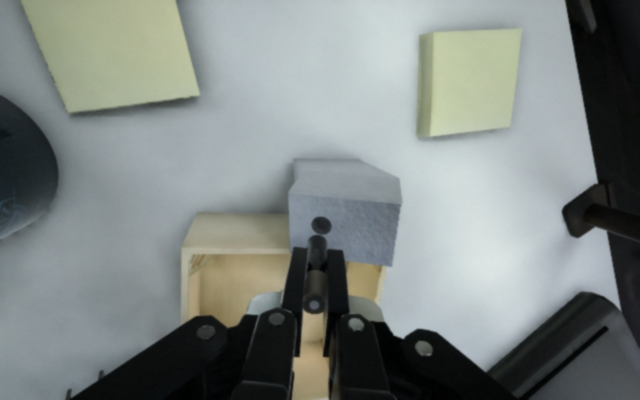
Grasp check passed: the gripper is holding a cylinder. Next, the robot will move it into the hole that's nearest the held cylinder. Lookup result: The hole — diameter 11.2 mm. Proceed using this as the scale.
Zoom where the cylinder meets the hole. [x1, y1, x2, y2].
[260, 200, 360, 300]
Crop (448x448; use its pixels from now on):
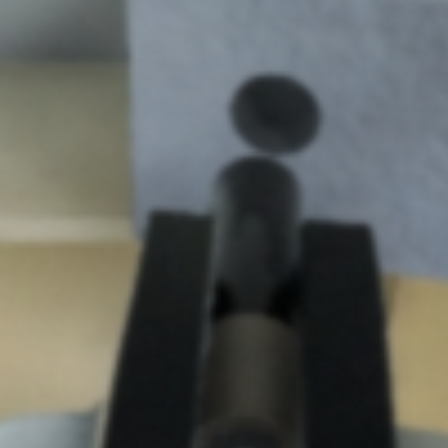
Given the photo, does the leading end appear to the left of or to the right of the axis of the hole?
right
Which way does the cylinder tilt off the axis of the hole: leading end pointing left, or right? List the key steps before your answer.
Leading end at (256, 195)
30 mm back along its center line: (248, 363)
If it were straight, that would be at (192, 368)
The difference has a component of 50.7 px right
At about 10.7 px/mm, that's 50.7 / 10.7 = 4.7 mm
Its tail end leans asin(4.7 / 30) = 9° that way, so its leading end points left
Final answer: left
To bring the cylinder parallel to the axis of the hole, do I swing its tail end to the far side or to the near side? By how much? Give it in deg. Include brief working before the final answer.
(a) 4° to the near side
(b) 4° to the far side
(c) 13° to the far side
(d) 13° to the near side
If it were straight, the cylinder would be seen about 35° from end-on
It's seen about 31° from end-on
Its tail end leans 35 - 31 = 4° to the near side, so its leading end points to the far side
Final answer: b
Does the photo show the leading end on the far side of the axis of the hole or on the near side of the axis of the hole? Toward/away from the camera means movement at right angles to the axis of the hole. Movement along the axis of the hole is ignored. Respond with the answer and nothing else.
far side
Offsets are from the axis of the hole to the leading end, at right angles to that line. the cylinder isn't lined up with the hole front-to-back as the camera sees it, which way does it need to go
forward, toward the camera
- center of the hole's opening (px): (275, 115)
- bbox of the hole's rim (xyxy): [229, 74, 320, 155]
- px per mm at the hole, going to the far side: 7.0
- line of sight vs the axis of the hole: 31°
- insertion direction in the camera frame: [0.19, -0.41, 0.89]
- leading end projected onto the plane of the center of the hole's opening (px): (277, 138)
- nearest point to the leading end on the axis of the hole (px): (253, 170)
